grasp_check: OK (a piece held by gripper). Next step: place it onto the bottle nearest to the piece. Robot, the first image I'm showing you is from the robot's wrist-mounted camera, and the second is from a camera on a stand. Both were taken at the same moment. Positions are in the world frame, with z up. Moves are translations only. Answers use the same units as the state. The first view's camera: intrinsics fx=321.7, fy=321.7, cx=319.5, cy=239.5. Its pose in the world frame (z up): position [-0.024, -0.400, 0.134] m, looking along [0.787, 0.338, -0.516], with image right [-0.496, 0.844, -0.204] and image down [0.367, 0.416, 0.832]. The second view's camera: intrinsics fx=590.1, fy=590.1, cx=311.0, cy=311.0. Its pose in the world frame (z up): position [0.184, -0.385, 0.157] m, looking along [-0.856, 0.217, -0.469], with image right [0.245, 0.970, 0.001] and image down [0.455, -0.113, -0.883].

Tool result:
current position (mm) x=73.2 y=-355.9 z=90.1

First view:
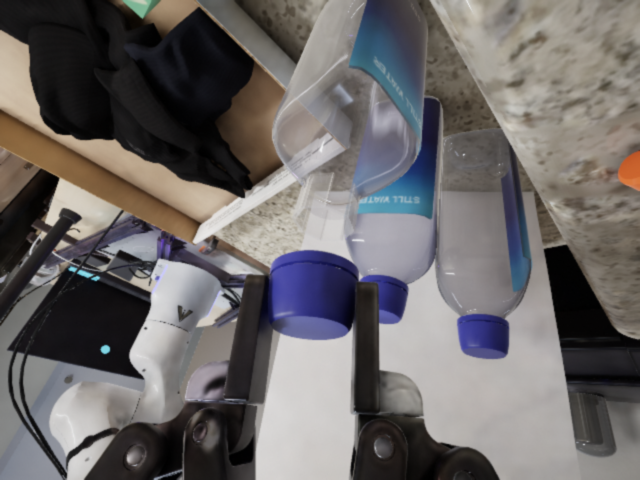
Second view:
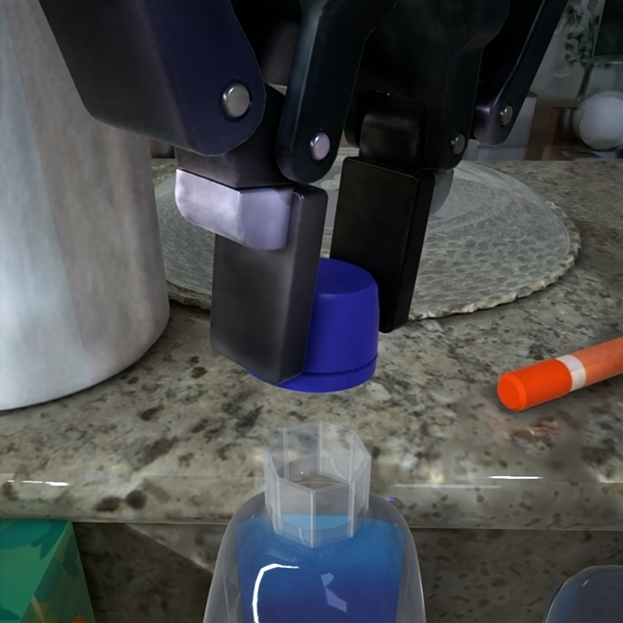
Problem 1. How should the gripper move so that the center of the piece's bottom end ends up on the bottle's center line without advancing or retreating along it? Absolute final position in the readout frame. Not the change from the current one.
x=78.4 y=-354.8 z=90.1
